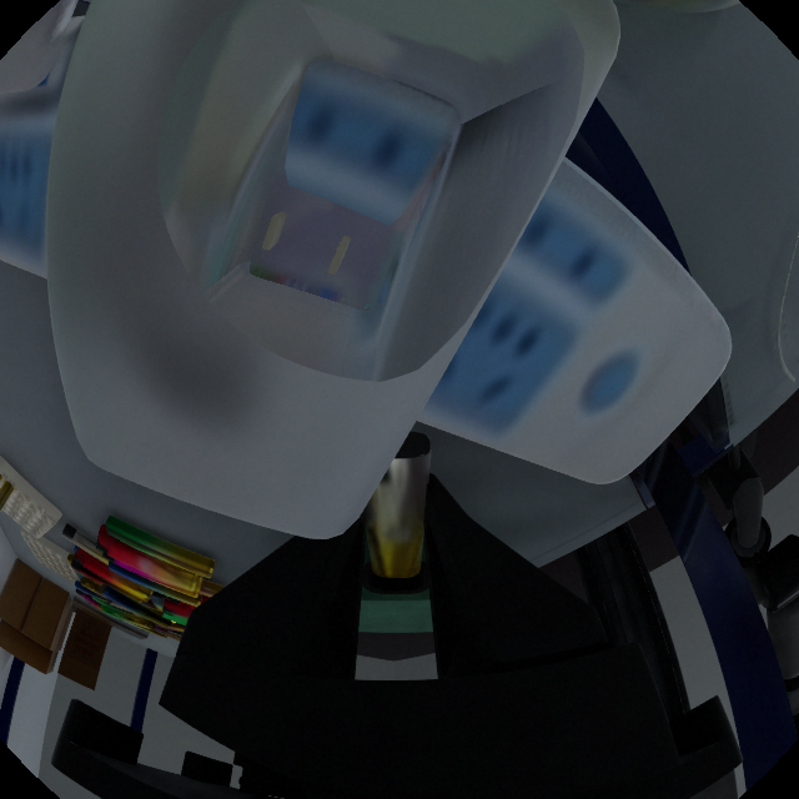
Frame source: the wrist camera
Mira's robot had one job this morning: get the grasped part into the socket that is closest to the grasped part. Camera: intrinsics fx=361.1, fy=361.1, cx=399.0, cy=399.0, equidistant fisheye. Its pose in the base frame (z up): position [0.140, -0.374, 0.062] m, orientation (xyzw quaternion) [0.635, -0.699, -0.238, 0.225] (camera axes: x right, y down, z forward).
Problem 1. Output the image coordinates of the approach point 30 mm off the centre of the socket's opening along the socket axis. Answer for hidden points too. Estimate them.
[393, 545]
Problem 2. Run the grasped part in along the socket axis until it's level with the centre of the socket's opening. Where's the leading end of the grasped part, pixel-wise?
[396, 571]
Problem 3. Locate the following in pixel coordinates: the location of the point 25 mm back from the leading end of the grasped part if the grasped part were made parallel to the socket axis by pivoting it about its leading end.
[394, 542]
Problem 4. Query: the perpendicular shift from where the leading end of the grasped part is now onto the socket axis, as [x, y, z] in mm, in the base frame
[0.0, 0.1, 2.7]
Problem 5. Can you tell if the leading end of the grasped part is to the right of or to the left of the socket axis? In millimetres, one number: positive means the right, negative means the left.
+0.3
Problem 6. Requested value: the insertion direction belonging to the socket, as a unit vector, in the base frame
[-1.00, 0.07, 0.00]
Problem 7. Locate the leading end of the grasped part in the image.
[396, 568]
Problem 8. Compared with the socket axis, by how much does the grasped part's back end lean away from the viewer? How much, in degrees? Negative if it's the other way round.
0
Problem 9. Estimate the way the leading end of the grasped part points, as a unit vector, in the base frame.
[-1.00, 0.09, -0.01]
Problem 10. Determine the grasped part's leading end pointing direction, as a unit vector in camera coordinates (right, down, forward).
[0.01, 0.78, 0.62]
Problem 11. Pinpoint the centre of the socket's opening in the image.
[396, 576]
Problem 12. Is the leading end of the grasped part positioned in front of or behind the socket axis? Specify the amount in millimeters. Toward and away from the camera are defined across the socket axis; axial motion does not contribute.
Behind, 2.6 mm
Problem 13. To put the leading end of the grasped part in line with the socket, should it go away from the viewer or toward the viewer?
Toward
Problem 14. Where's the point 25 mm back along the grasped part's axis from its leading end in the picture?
[395, 542]
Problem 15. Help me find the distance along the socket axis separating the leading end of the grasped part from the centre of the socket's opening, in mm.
2.5 mm
